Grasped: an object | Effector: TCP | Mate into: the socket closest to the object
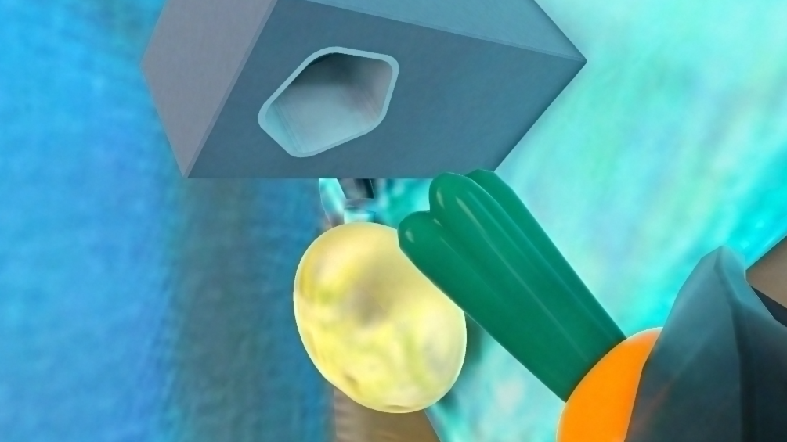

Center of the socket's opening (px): (332,103)
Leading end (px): (436,203)
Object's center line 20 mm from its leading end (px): (535,303)
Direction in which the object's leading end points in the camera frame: [-0.63, -0.60, 0.49]
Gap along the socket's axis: 23.7 mm
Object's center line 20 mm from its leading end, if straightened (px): (511,324)
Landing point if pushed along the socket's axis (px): (365,89)
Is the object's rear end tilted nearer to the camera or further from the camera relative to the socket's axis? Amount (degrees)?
2° nearer
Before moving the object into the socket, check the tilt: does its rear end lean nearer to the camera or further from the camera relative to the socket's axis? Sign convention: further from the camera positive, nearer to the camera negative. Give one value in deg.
-2
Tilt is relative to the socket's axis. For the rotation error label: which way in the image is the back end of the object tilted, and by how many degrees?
Right, 12°
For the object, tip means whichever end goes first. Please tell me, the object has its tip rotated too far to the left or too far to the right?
Too far to the left.
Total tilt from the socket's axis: 12°
